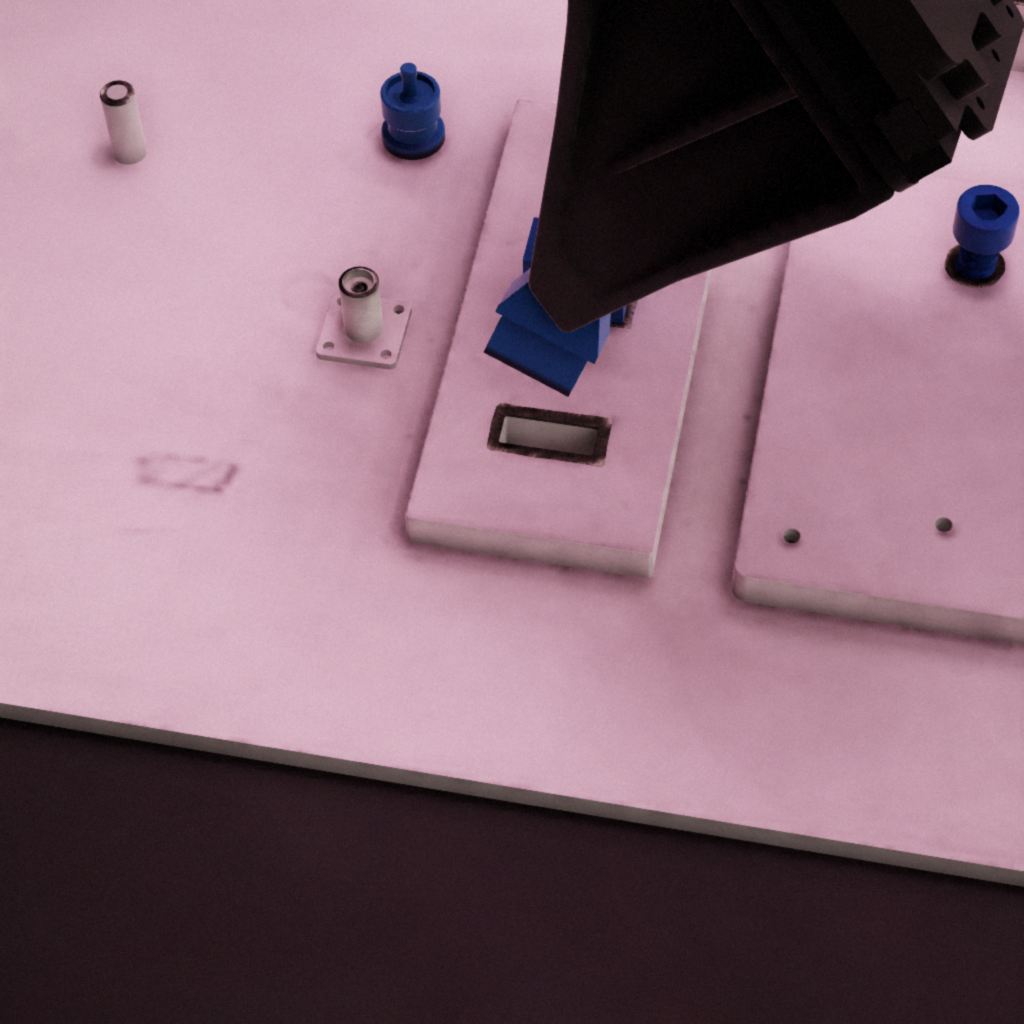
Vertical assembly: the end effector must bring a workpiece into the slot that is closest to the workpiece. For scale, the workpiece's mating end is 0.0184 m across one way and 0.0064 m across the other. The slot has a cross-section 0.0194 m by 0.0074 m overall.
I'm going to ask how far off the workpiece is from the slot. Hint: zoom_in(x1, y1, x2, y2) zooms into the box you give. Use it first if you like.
zoom_in(390, 240, 650, 500)
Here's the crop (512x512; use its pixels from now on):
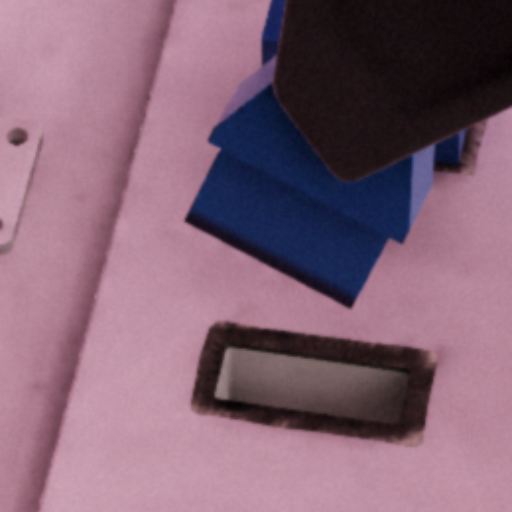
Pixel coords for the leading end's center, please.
[276, 249]
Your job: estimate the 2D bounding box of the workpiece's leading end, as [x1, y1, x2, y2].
[184, 189, 367, 309]
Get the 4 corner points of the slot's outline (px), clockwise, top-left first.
[226, 341], [411, 368], [399, 425], [212, 398]
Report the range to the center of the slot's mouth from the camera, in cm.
48.9 cm
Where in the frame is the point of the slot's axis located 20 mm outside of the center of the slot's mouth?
[310, 262]
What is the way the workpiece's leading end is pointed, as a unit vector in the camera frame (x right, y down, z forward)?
[-0.38, 0.70, 0.60]
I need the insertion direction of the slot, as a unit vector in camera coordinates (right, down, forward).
[0.02, 0.57, 0.82]
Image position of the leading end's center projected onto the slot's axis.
[310, 242]
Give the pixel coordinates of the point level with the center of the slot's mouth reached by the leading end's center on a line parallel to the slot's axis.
[279, 390]
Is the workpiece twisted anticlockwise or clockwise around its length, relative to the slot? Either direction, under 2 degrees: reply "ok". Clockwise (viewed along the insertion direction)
Clockwise
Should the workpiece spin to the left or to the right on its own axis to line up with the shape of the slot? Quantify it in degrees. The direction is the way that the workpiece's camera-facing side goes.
Right, 9 degrees
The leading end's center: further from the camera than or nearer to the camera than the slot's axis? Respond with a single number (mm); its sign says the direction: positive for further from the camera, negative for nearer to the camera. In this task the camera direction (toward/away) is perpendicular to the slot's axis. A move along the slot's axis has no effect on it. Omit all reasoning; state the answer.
-1
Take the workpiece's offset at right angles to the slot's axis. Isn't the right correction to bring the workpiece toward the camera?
No
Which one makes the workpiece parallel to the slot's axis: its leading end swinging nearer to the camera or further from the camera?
Further
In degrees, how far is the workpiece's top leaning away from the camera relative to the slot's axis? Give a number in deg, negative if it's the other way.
14
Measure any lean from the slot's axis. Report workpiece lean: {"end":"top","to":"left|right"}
{"end":"top","to":"right"}
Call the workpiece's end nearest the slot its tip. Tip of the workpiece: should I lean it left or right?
Right.
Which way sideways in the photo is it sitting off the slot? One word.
left
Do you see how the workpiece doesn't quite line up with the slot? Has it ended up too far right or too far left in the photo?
It's ended up too far left.
